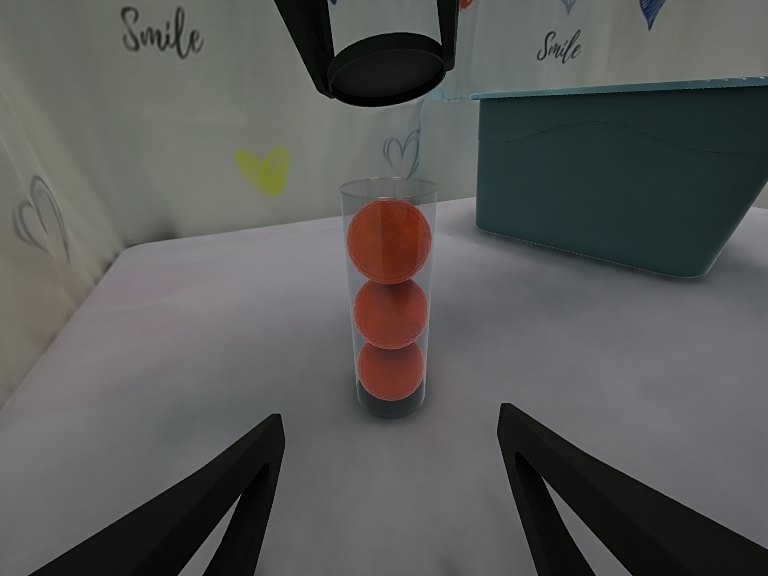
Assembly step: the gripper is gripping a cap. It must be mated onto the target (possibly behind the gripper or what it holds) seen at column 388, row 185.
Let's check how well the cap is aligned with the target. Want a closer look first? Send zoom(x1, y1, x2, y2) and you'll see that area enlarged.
zoom(240, 50, 500, 310)
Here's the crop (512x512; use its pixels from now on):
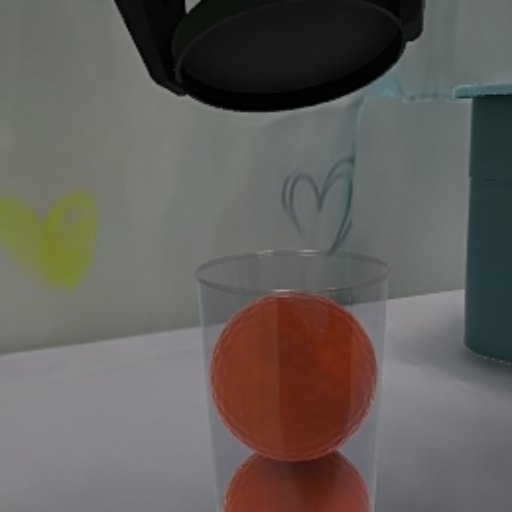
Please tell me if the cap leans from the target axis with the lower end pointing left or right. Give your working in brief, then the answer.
Lower end at (290, 65)
10 mm back along its center line: (284, 11)
If it were straight, that would be at (289, 4)
The difference has a component of 5.5 px left
At about 5.01 px/mm, that's 5.5 / 5.01 = 1.1 mm
Its rear end leans asin(1.1 / 10) = 6° that way, so its lower end points right
Final answer: Right
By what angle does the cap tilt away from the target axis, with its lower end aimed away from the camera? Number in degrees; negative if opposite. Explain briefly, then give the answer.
If it were straight, the cap would be seen about 94° from end-on
It's seen about 113° from end-on
Its rear end leans 113 - 94 = 19° away from the camera, so its lower end points towards the camera
Final answer: -19
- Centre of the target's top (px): (292, 267)
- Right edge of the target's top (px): (390, 265)
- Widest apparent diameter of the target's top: 197 px
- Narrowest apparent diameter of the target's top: 41 px
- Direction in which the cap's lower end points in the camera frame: [0.13, 0.98, 0.17]
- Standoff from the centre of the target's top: 40.3 mm
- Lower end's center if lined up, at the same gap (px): (289, 65)
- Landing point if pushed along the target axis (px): (292, 267)
